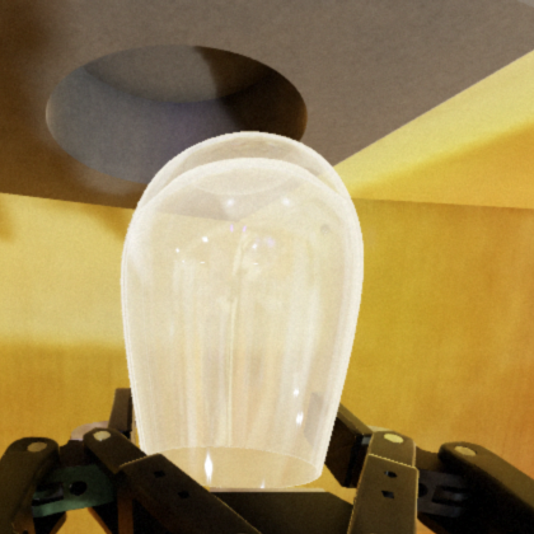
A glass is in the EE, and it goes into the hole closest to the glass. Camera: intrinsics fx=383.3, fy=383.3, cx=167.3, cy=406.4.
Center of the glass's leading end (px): (239, 168)
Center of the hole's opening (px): (175, 138)
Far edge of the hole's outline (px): (181, 186)
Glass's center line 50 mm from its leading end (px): (234, 311)
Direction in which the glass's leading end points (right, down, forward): [0.02, -1.00, -0.09]
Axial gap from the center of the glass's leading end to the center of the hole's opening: 10.8 mm
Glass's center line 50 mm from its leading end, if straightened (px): (232, 312)
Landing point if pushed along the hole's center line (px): (241, 135)
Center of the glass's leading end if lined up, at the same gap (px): (175, 170)

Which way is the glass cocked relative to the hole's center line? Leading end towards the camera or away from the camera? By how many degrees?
Away, 4.9°

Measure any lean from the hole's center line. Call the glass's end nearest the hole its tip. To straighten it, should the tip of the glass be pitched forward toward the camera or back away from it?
The tip should be pitched forward toward the camera.

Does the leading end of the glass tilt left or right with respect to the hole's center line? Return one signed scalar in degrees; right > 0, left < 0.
-0.3
